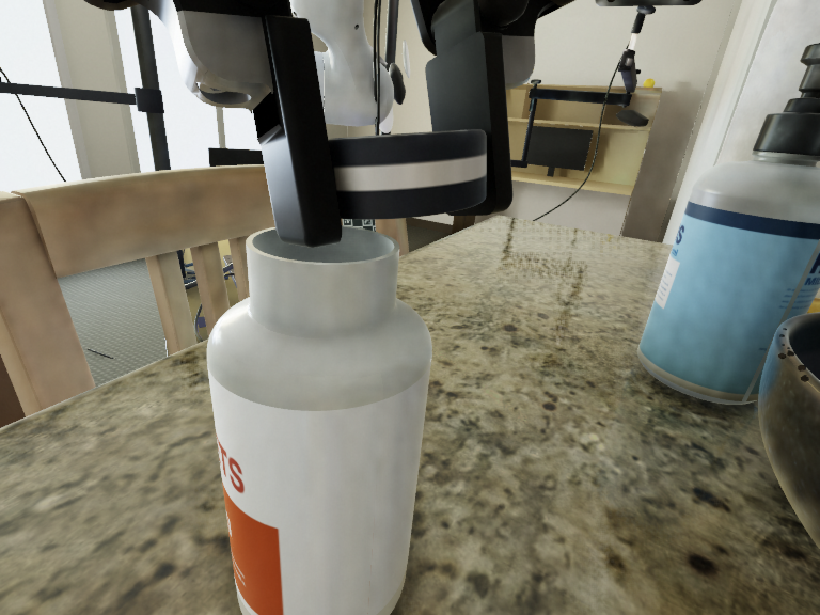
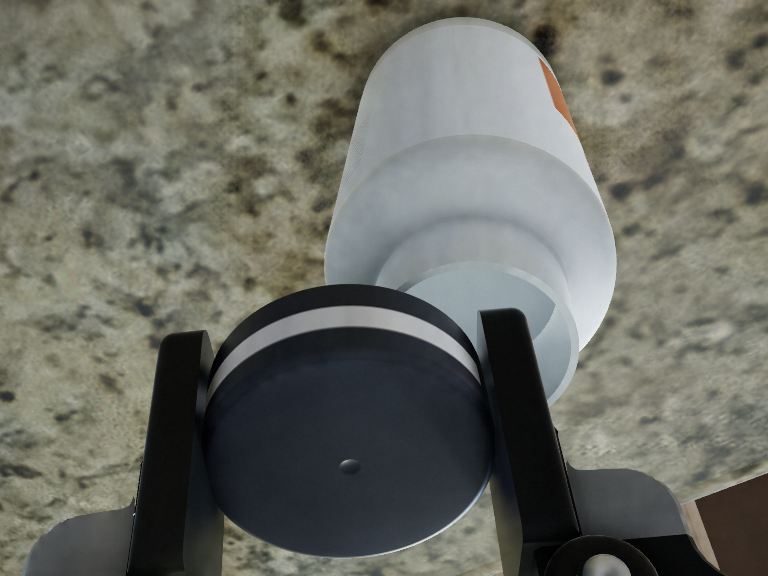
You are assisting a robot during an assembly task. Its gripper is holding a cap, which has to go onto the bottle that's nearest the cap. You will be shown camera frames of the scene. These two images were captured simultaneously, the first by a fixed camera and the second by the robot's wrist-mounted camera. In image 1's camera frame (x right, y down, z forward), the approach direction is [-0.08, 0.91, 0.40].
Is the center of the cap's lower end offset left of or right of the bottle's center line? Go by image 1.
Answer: Right

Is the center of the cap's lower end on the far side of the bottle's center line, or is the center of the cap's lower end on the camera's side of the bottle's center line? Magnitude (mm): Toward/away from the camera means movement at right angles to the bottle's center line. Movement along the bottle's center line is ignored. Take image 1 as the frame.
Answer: 10 mm to the far side

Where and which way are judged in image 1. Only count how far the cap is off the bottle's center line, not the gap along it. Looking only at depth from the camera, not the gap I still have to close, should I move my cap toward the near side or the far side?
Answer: Toward the near side.

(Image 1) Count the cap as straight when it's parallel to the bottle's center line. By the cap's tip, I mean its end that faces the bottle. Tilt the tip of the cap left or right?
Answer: Left

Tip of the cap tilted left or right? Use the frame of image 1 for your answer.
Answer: Right

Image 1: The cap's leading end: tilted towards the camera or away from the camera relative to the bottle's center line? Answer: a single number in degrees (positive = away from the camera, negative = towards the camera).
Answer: -1

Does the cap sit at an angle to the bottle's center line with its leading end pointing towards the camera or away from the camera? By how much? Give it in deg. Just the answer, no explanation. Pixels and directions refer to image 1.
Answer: 1 degree towards
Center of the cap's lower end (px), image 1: x=398, y=202
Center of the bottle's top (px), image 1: x=325, y=241
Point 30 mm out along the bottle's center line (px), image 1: x=325, y=81
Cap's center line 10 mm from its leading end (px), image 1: x=395, y=156
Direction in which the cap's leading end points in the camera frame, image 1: [0.06, 0.92, 0.39]
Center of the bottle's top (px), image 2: x=472, y=353
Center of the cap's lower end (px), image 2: x=346, y=393
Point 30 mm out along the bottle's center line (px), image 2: x=480, y=496
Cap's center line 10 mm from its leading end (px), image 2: x=348, y=443
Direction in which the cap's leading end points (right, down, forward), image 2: [-0.06, -0.58, 0.82]
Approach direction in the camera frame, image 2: [0.06, -0.51, 0.86]
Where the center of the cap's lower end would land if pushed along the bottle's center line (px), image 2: x=351, y=363
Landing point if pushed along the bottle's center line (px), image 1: x=396, y=234
